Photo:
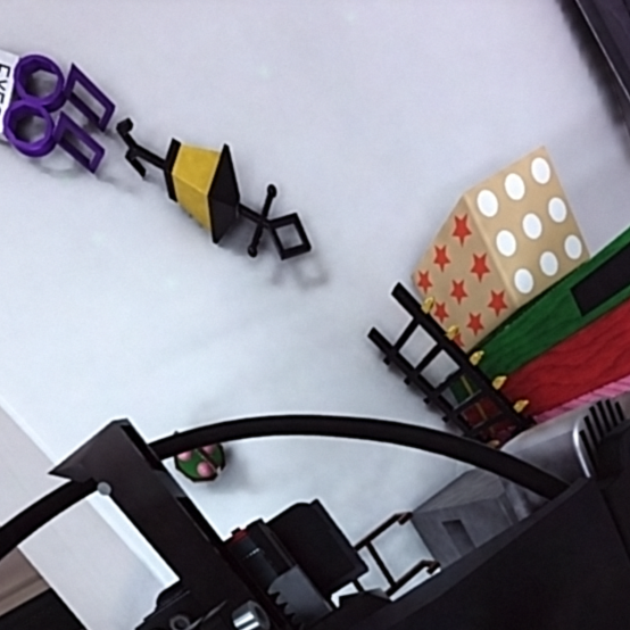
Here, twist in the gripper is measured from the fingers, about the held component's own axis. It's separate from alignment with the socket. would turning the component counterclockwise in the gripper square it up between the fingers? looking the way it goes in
yes
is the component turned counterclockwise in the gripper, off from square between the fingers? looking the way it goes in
no
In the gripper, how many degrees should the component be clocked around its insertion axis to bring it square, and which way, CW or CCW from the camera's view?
5° CCW
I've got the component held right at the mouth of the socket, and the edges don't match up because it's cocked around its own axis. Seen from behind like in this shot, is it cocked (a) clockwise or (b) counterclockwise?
a
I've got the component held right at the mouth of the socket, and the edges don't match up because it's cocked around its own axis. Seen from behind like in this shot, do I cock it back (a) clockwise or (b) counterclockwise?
b
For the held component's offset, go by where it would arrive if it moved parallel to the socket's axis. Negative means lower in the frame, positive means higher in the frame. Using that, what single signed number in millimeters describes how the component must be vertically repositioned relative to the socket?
-20.0 mm
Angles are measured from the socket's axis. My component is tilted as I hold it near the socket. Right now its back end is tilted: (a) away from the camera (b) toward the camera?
b
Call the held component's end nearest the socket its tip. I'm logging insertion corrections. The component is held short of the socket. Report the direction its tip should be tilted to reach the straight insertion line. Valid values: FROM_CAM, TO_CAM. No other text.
TO_CAM
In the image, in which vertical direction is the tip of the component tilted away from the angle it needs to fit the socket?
Up
